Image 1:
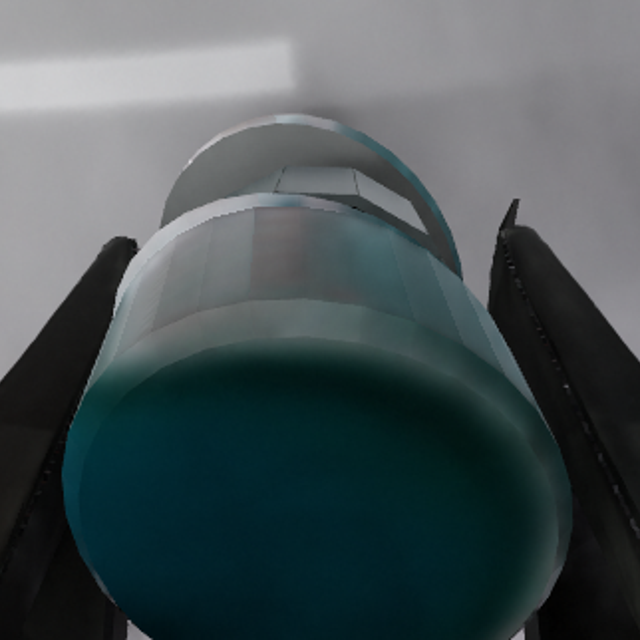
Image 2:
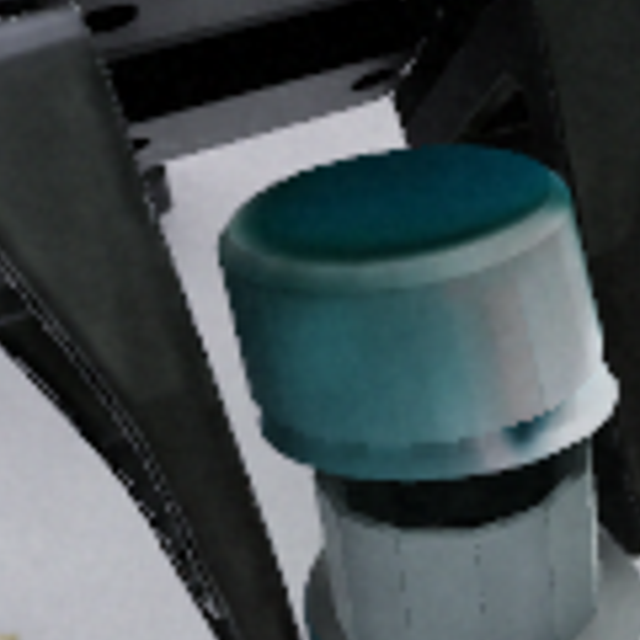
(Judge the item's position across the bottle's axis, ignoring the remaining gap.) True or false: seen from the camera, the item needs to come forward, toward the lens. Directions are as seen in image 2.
True
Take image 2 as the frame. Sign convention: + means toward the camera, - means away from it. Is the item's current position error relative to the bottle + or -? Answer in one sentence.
The error is -.
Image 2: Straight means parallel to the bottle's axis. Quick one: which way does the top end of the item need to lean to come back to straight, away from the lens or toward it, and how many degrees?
Toward the lens, 9°
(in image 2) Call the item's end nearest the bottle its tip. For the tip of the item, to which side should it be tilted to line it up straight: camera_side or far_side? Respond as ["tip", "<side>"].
["tip", "far_side"]
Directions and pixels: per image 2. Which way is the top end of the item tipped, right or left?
It's tipped left.
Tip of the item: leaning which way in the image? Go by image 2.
Right
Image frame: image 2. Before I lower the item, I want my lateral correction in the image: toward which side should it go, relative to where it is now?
The right.
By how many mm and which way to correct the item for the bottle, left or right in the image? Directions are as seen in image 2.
1.3 mm right
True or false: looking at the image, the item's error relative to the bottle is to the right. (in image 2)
False
